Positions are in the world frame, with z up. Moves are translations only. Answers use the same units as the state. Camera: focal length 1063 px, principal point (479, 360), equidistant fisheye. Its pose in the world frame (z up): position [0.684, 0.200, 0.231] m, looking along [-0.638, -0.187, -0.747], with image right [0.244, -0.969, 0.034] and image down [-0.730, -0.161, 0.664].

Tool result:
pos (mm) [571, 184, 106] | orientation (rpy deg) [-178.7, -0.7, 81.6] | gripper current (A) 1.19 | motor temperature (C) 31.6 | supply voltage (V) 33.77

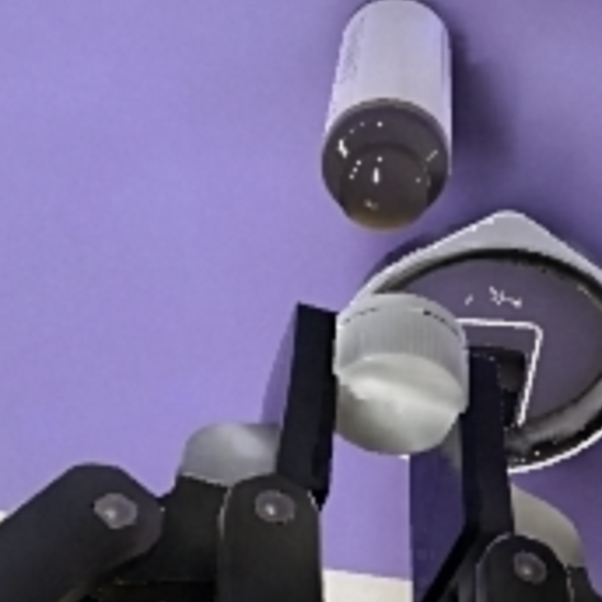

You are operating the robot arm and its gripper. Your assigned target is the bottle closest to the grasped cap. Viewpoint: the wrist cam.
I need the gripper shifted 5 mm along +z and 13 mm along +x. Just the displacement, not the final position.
[13, 0, 5]
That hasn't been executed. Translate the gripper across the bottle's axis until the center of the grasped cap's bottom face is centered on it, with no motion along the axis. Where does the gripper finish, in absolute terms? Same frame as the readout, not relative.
[575, 188, 106]
